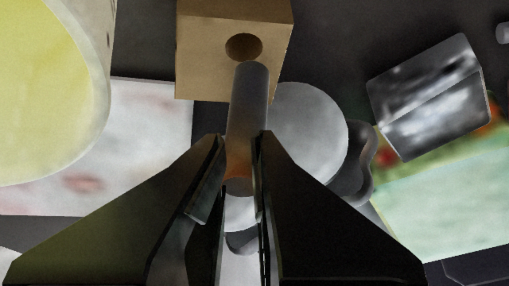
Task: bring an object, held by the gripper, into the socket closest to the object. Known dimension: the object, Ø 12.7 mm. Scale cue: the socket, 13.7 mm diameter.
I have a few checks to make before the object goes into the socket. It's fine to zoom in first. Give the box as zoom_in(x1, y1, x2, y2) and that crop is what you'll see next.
zoom_in(170, 10, 360, 200)
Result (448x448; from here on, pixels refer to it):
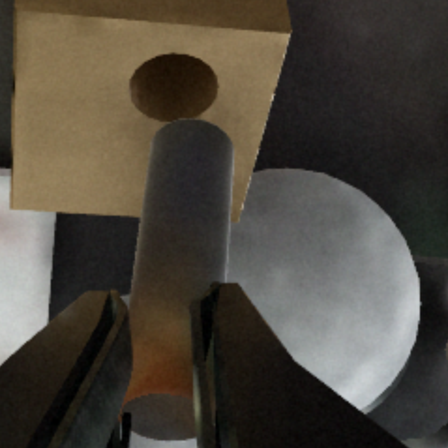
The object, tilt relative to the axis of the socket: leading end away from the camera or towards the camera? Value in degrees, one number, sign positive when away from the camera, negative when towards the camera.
+1
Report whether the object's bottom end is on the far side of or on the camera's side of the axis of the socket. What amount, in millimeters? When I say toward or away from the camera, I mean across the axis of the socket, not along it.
3 mm to the far side
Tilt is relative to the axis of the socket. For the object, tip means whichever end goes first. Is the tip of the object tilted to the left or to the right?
The tip is tilted to the right.
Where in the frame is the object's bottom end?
[192, 147]
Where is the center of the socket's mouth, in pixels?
[173, 88]
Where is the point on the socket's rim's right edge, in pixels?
[218, 85]
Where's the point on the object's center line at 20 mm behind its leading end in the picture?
[182, 248]
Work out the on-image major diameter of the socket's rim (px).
90
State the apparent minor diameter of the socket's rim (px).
69
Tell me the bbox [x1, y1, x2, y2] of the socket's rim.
[128, 53, 218, 122]
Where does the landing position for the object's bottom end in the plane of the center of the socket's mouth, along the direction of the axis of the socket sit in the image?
[188, 104]
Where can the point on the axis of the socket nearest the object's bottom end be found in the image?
[176, 132]
